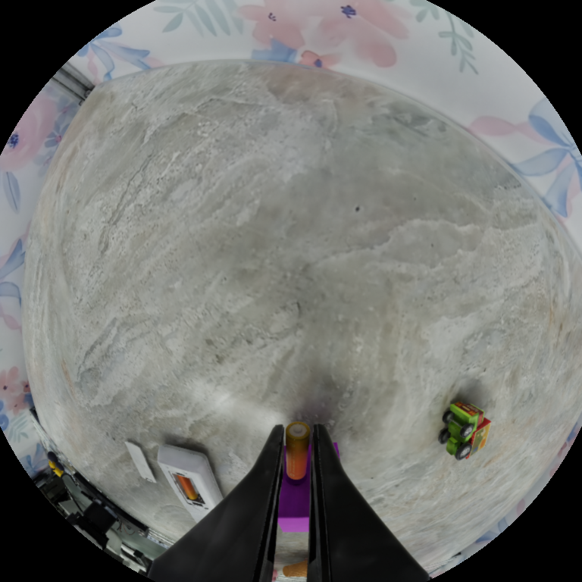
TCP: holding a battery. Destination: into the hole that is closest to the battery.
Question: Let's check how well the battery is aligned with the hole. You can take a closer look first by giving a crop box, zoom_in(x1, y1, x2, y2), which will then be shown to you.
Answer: zoom_in(260, 400, 360, 500)
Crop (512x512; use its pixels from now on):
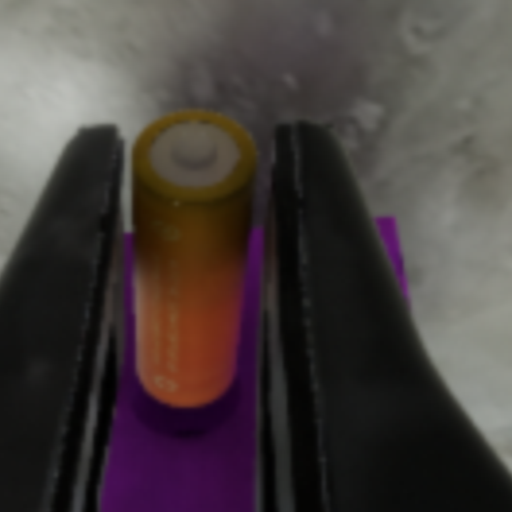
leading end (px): (186, 370)
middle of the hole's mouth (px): (184, 391)
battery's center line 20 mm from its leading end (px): (189, 286)
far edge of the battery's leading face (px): (181, 331)
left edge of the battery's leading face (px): (137, 373)
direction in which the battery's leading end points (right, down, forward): [0.00, 0.96, 0.29]
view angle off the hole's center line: 26 degrees
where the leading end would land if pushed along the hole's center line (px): (190, 405)

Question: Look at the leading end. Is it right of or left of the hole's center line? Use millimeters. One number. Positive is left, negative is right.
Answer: -0.5

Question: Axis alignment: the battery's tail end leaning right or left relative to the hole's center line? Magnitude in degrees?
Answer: 4 degrees right

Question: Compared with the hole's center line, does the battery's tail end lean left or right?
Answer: right

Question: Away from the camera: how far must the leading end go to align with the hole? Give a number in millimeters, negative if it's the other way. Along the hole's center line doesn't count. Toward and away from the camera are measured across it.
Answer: +2.1

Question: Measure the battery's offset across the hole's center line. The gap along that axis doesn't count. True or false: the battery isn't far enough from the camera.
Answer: True
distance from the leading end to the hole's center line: 2.1 mm
